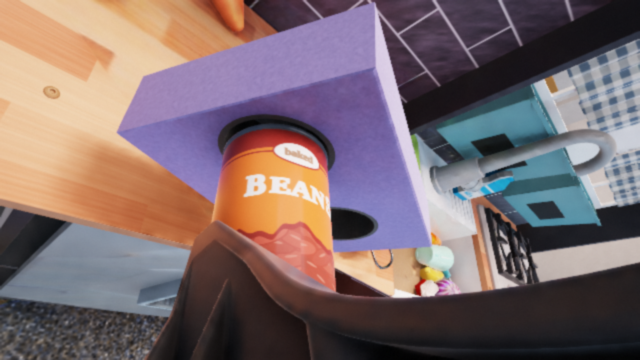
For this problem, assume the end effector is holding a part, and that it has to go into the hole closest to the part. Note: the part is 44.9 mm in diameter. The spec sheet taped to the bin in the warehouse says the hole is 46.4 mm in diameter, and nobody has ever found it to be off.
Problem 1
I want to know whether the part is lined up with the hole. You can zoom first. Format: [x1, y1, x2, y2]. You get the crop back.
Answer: [120, 70, 360, 310]
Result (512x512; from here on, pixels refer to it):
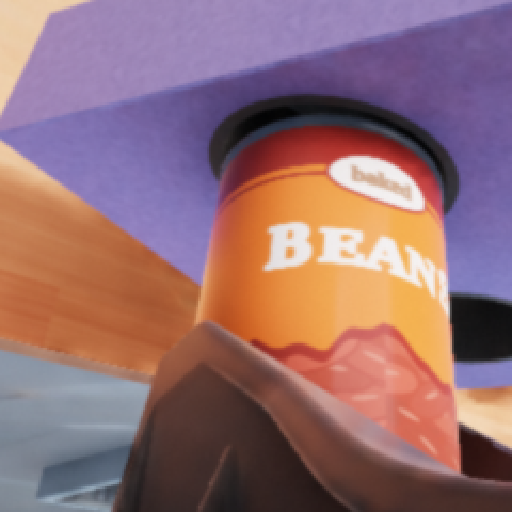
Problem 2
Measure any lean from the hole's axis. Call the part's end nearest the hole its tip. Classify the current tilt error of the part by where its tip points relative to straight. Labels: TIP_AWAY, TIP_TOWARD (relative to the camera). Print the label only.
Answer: TIP_AWAY
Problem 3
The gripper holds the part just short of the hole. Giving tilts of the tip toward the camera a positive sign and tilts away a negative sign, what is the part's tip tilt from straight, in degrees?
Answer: -7.9°
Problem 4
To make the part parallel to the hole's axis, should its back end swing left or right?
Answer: Left
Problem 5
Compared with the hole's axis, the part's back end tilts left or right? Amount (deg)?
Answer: Right, 5.1°
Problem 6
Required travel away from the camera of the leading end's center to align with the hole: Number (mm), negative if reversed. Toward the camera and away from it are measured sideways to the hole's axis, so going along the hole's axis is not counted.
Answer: +0.3
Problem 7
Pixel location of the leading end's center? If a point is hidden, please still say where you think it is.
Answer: (332, 194)
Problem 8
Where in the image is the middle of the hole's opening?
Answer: (335, 179)
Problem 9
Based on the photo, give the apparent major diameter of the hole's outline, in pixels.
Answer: 228 px
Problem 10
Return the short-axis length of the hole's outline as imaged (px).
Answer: 128 px
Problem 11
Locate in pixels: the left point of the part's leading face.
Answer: (219, 182)
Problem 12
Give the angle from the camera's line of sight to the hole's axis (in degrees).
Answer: 55.8°
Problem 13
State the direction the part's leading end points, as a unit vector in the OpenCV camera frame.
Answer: [-0.04, -0.79, 0.61]
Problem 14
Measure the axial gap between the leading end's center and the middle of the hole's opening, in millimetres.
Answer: 4.0 mm
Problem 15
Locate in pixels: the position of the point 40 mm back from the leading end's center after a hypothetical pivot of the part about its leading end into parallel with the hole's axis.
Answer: (300, 382)
